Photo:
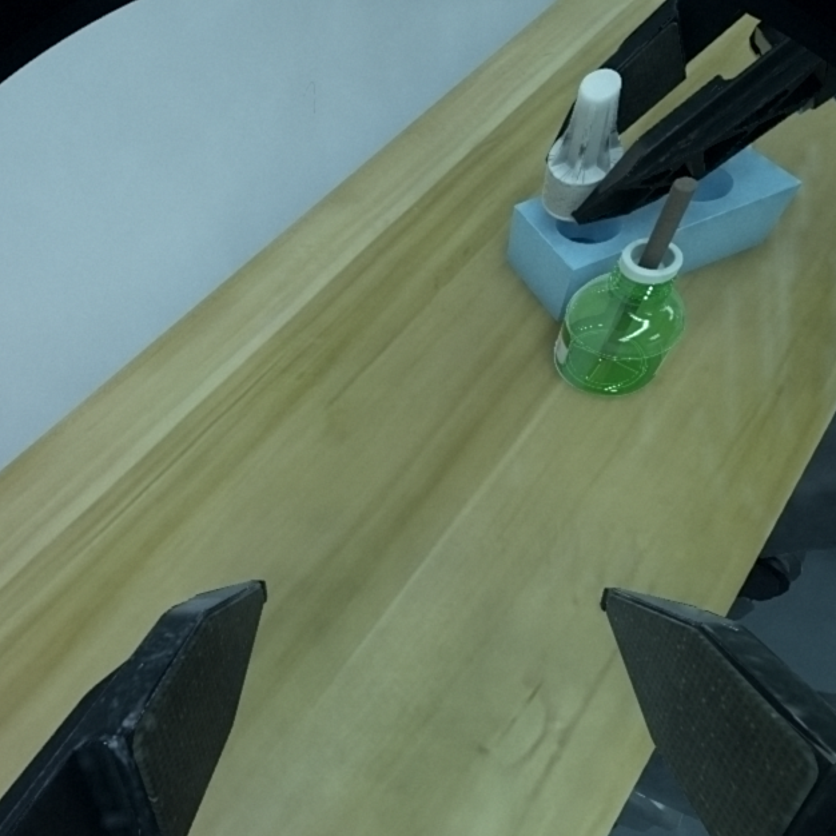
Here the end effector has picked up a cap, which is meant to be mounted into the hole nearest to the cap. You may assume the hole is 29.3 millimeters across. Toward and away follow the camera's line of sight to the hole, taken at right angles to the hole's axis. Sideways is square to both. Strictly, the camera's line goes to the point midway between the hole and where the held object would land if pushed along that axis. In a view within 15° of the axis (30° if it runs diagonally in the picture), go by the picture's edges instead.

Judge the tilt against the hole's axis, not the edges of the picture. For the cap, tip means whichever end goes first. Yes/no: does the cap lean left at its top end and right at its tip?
yes
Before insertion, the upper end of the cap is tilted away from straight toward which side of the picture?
Left
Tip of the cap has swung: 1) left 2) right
2
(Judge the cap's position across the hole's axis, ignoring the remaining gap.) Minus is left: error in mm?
-8.6 mm
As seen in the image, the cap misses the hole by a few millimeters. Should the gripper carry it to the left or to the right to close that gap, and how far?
To the right, 8.6 mm
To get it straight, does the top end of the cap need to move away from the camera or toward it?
Away
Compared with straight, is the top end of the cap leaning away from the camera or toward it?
Toward
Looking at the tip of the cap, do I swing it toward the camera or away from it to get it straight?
Toward
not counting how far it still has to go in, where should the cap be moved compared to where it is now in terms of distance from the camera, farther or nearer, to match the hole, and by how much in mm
farther, 3.2 mm
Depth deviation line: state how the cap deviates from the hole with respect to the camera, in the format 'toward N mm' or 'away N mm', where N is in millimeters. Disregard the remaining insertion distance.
toward 3.2 mm
